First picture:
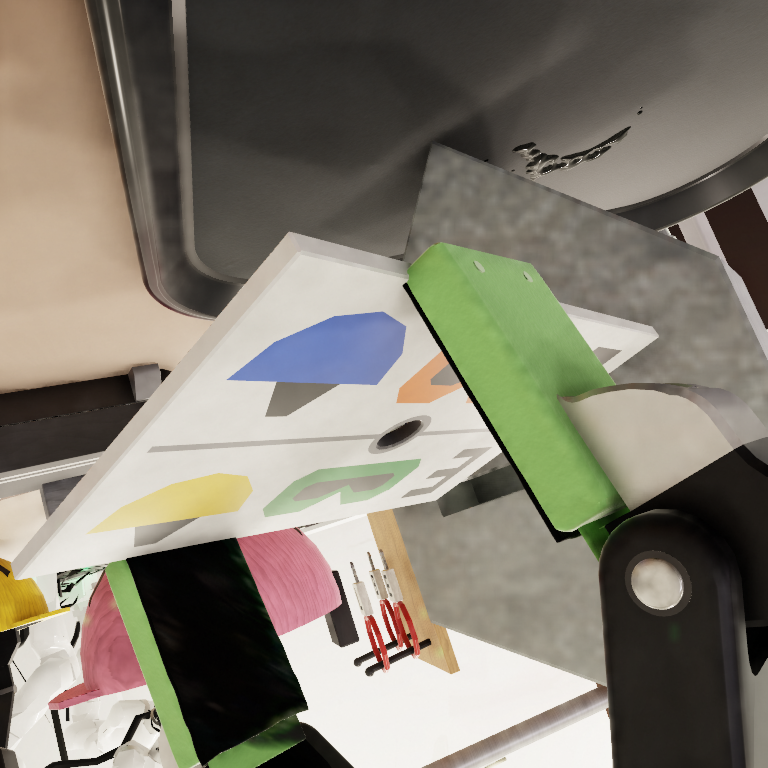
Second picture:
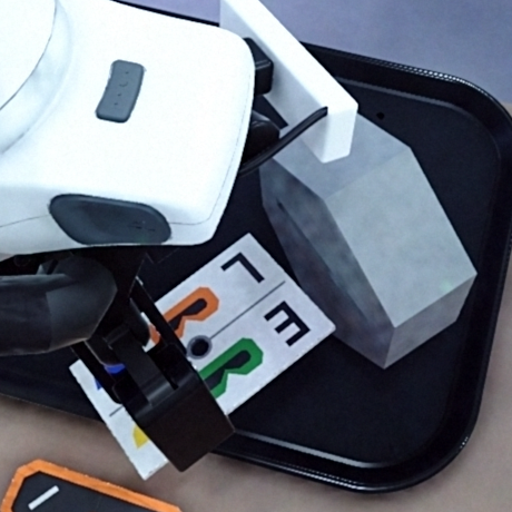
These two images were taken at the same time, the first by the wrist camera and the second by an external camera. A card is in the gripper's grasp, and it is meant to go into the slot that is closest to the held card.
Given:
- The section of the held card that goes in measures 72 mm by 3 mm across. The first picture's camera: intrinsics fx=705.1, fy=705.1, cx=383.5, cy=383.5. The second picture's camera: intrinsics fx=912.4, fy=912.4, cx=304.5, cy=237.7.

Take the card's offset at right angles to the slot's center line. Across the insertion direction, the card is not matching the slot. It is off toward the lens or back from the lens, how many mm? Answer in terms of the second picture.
Back from the lens, 11.1 mm.

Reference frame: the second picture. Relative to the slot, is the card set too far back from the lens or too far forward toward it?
Too far back from the lens, 11.1 mm.

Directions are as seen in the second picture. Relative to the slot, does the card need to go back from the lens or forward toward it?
Forward toward the lens, 11.1 mm.

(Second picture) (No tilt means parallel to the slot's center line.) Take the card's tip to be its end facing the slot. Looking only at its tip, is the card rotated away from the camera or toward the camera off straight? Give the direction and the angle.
Toward the camera, 2°

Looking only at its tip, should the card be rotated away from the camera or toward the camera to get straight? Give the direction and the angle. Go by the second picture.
Away from the camera, 2°

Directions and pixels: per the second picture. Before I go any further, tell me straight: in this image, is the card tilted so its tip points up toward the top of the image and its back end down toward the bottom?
Yes

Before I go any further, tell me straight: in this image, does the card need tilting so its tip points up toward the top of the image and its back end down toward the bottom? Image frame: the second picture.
No

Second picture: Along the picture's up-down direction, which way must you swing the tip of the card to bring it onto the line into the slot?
Downward
